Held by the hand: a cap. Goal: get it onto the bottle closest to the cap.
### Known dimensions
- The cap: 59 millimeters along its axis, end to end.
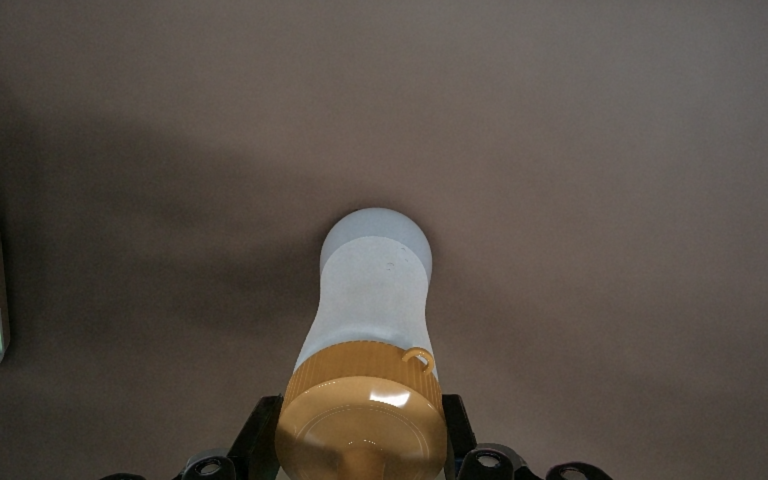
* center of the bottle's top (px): [364, 398]
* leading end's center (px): [364, 405]
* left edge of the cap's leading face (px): [285, 400]
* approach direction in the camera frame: [0.02, -0.31, 0.95]
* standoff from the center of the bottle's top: 4.2 mm
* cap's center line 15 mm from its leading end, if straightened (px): [361, 438]
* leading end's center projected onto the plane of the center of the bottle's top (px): [364, 397]

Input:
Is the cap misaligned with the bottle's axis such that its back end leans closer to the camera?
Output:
no

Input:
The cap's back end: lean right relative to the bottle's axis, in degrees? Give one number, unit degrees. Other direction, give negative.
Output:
1.2
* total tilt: 4.0 degrees
